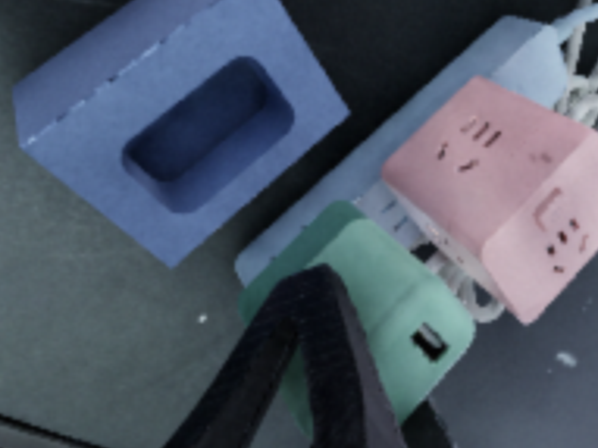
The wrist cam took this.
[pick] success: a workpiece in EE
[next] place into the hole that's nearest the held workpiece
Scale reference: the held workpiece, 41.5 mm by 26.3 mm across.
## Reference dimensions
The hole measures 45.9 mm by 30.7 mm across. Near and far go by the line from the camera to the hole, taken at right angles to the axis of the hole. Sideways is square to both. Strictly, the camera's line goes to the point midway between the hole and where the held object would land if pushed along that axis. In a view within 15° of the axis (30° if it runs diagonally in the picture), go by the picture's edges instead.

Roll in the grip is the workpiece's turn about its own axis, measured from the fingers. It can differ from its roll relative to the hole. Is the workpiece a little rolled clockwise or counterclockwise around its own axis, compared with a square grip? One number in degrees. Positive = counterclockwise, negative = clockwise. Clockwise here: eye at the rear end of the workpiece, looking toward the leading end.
+1.5
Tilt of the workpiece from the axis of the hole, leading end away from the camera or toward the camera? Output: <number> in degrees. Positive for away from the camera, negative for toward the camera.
+7.0
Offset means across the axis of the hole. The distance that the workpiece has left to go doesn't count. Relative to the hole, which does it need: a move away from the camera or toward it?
toward
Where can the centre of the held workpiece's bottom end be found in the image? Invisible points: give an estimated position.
(290,245)
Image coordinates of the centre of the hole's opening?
(214,137)
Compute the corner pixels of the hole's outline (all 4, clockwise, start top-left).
(108,156), (248,46), (302,121), (182,222)
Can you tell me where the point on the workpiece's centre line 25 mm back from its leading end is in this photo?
(326,288)
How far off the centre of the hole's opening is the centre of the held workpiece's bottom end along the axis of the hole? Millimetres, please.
14.3 mm
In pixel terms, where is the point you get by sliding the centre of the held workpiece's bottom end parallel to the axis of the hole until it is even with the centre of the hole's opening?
(271,221)
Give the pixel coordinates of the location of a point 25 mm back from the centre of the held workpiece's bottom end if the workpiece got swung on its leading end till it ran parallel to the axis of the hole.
(331,295)
